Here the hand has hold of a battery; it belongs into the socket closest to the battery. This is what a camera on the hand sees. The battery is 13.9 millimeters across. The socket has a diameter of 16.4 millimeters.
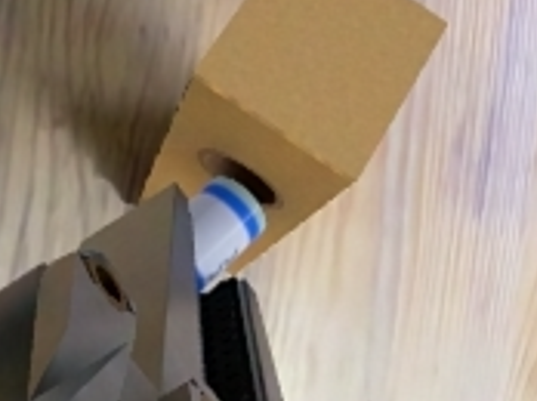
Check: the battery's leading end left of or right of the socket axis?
right

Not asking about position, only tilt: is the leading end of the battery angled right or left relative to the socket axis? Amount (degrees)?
12 deg right

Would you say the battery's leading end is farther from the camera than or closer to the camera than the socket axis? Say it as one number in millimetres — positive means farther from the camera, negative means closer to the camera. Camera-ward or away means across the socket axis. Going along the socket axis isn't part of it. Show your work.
Leading end at x=240, y=202, socket at x=240, y=179
Gap along the axis ≈ 2.9 mm
Pushed straight in, it lands at x=248, y=191
Its miss has a component of 5.2 px farther from the camera
Scale that way ≈ 1.61 px/mm
Offset = 5.2 / 1.61 = 3.2 mm
So: 3.2

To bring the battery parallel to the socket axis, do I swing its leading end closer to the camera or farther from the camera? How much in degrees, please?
7 deg closer
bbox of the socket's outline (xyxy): [204, 153, 276, 205]
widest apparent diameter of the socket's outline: 85 px
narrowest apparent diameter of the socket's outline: 27 px
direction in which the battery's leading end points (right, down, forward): [0.67, -0.62, 0.41]
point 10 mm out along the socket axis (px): x=212, y=221
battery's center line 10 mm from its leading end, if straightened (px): x=213, y=244
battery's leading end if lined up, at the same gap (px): x=232, y=191
